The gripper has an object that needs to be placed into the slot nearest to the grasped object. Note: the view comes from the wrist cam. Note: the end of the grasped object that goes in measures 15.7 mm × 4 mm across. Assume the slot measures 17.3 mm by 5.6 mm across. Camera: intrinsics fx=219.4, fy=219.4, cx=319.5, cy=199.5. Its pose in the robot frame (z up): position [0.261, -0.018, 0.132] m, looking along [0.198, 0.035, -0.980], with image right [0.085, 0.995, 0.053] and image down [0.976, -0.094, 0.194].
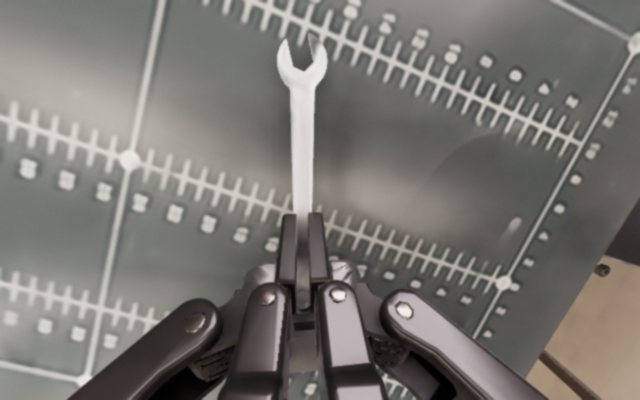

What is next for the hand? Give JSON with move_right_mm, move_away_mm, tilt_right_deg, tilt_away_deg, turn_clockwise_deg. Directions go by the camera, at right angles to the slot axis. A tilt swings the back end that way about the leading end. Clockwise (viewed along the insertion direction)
{"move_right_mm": 3.7, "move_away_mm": -8.5, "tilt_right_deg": -4, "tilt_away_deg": 0, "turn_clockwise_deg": 1}
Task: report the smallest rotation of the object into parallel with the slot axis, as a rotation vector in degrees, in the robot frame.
[0, 0, 4]
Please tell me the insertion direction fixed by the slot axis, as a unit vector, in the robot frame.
[1.00, -0.03, 0.00]
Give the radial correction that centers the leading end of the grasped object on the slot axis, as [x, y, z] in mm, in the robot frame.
[0.1, 4.2, 8.2]
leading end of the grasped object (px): [302, 311]
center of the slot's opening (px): [310, 325]
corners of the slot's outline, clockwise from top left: [293, 322], [327, 319], [328, 328], [292, 331]
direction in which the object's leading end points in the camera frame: [-0.02, 0.98, 0.20]
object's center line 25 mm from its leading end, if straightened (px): [298, 268]
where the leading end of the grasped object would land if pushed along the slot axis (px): [302, 314]
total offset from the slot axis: 9.2 mm
